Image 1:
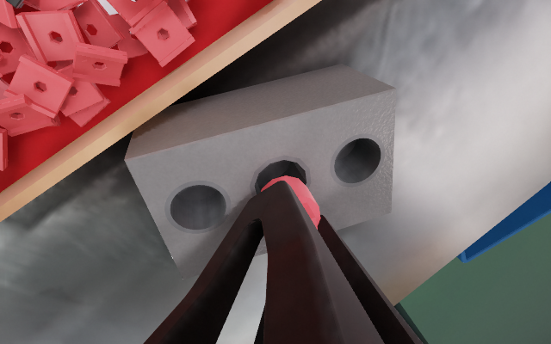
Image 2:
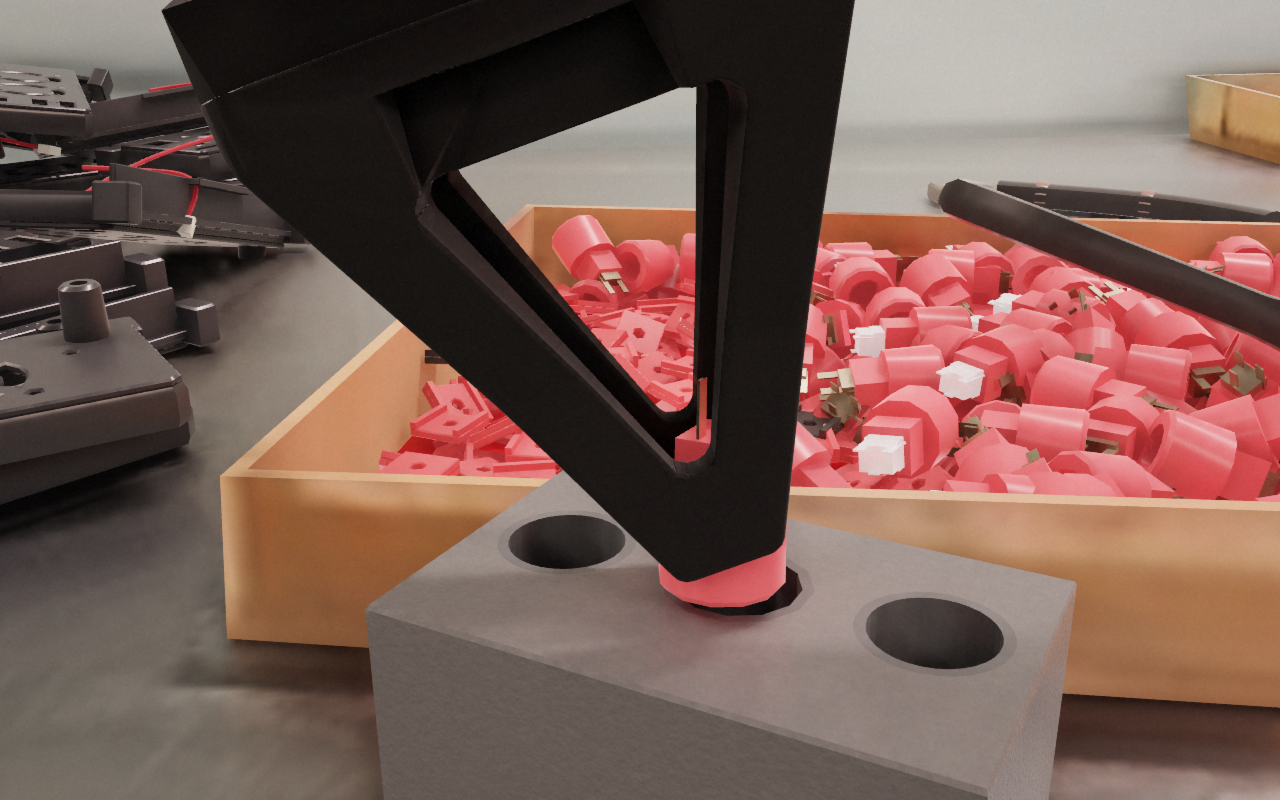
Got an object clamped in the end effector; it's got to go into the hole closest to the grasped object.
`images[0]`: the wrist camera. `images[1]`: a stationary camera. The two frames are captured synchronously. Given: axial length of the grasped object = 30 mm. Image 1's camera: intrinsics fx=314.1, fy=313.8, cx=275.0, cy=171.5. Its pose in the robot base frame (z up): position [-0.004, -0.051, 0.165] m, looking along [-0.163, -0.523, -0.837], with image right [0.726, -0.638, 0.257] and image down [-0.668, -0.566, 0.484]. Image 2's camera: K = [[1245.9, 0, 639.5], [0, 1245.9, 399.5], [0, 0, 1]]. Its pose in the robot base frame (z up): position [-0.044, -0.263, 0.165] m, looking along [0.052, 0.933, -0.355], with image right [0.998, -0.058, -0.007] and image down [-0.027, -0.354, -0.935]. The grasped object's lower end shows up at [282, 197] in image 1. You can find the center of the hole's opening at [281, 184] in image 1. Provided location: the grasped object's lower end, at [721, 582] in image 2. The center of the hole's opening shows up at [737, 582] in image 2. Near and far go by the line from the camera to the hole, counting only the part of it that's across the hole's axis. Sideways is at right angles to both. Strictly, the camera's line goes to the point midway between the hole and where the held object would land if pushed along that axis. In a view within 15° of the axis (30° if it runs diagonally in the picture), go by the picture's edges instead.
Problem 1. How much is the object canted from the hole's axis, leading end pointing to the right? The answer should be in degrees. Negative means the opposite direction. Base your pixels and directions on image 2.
0

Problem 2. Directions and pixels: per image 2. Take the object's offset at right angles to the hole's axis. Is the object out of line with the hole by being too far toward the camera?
Yes

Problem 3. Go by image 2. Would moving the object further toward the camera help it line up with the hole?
No

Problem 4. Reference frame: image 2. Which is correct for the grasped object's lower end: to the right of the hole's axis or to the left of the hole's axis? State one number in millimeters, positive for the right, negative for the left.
-2.3

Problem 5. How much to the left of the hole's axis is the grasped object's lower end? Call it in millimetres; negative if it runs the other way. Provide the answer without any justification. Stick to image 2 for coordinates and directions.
2.3

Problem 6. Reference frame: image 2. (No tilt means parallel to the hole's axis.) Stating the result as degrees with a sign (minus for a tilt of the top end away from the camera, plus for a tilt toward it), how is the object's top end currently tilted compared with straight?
-5°

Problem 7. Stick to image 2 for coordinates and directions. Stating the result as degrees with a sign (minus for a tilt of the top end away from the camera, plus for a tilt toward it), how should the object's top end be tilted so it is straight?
+5°
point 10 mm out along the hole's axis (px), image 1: [290, 200]
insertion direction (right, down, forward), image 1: [-0.26, -0.48, 0.84]
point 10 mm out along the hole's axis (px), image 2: [739, 518]
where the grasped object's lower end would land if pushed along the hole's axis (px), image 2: [721, 595]
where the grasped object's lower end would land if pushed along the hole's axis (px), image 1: [281, 194]
